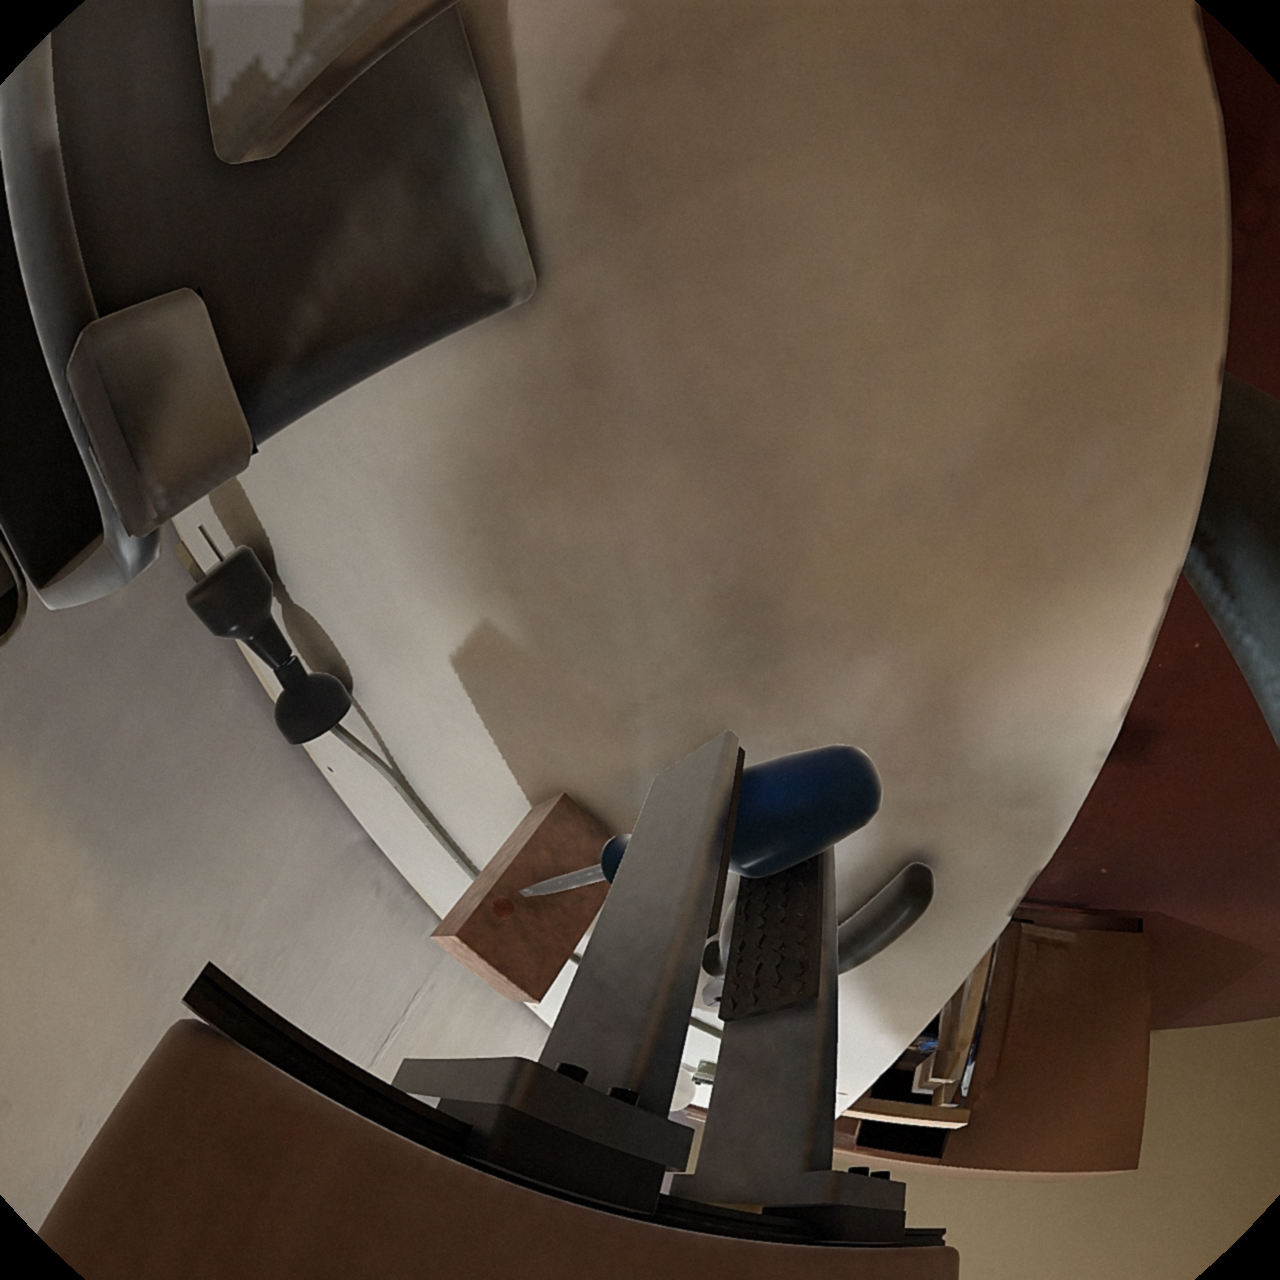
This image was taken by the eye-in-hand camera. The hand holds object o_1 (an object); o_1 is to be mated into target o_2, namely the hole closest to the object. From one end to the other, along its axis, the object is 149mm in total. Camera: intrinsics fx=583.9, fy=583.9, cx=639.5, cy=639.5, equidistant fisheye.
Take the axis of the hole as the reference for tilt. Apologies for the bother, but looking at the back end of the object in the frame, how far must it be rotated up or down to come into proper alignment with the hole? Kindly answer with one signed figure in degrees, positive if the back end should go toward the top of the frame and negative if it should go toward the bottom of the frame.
-2°

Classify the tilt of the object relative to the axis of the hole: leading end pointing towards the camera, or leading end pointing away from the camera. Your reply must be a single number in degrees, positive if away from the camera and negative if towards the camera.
-2

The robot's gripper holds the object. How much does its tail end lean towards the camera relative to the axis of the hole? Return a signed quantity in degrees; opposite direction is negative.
-2

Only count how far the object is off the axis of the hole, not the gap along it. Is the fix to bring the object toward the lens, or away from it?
Toward the lens, 9 mm.

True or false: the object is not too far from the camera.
False
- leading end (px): [522, 893]
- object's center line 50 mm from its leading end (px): [595, 873]
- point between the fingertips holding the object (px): [745, 804]
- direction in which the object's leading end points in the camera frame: [-0.61, 0.47, 0.64]
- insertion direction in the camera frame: [-0.59, 0.44, 0.67]
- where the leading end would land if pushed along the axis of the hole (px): [521, 893]
